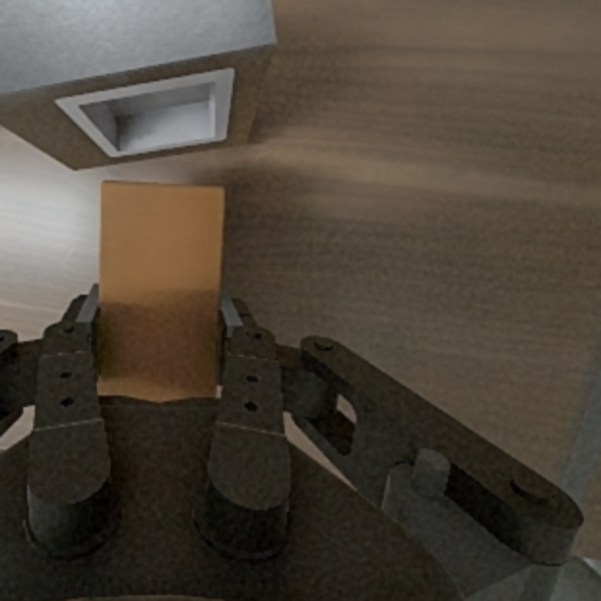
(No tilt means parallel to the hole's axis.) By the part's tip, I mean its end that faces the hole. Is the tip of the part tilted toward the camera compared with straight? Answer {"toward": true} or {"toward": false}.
{"toward": true}
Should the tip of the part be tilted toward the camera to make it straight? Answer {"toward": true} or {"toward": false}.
{"toward": false}
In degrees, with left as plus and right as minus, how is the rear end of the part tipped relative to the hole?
+10.4°
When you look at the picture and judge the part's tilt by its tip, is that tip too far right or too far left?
The tip is too far right.
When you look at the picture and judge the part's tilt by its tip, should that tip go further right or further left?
The tip should go further left.
